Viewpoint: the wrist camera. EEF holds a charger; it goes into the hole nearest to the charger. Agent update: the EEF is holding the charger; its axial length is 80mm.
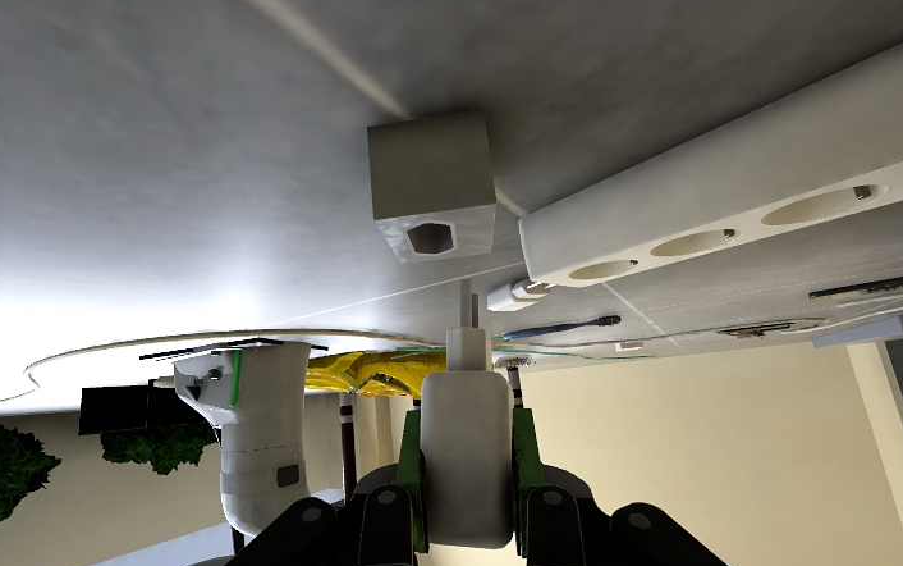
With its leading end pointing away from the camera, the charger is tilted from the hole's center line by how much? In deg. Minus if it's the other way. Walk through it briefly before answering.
If it were straight, the charger would be seen about 77° from end-on
It's seen about 73° from end-on
Its back end leans 77 - 73 = 4° closer to the camera, so its leading end points farther from the camera
Final answer: +4
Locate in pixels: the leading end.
[469, 288]
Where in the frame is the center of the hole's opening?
[431, 240]
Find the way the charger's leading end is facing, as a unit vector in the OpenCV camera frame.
[0.02, -0.96, 0.28]
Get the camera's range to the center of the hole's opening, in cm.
16.3 cm
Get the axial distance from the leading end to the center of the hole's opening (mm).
20.1
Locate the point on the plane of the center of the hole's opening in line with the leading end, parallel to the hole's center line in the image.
[463, 236]
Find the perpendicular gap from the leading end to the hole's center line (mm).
12.1
